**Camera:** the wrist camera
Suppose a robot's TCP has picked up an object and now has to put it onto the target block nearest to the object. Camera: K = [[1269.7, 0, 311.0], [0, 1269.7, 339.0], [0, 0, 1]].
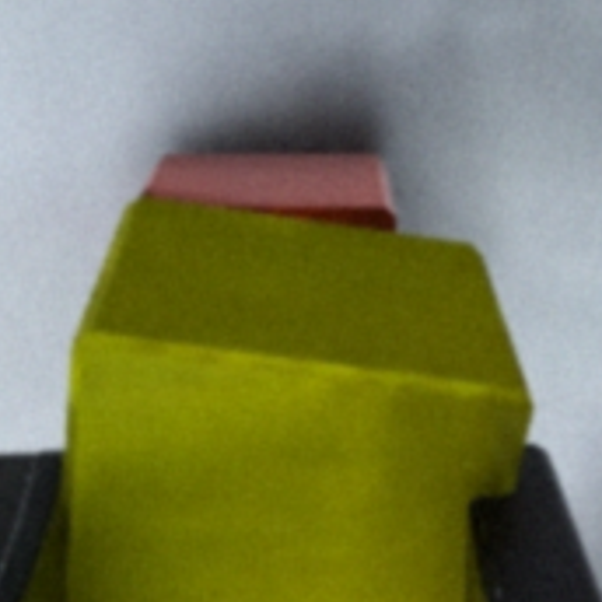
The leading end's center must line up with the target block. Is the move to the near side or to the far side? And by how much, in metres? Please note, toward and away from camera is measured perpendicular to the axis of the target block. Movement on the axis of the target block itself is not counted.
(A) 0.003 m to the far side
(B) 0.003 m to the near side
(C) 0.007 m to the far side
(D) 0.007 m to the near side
C
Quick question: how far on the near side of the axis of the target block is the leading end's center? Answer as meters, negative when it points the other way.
0.007
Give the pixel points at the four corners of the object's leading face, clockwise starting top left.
(128, 191), (487, 242), (421, 536), (100, 495)
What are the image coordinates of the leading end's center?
(284, 374)
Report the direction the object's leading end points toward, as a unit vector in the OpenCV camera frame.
[0.00, -0.43, 0.90]
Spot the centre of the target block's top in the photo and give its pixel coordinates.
(262, 335)
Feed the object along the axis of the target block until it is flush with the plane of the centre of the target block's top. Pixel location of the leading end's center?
(291, 274)
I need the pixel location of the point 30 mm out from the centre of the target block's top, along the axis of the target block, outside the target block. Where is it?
(249, 452)
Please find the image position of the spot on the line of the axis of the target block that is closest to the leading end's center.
(249, 448)
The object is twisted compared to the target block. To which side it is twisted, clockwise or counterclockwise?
Clockwise
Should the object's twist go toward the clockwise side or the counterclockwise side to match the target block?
counterclockwise
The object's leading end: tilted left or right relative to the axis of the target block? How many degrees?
Left, 0.7 deg
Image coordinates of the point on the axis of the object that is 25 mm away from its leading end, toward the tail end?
(277, 536)
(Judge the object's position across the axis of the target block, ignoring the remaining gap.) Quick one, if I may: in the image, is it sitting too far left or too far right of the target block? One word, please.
right
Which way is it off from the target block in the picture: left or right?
Right
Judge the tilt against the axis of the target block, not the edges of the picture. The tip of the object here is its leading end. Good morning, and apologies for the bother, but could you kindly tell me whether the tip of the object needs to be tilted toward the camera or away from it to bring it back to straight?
Away
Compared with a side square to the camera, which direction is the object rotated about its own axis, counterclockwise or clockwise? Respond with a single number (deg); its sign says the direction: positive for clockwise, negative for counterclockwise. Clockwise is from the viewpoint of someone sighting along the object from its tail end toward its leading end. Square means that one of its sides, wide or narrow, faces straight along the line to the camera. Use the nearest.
5.9
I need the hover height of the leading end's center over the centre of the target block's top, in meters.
0.029 m
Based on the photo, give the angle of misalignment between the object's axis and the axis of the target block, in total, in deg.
4.9 deg
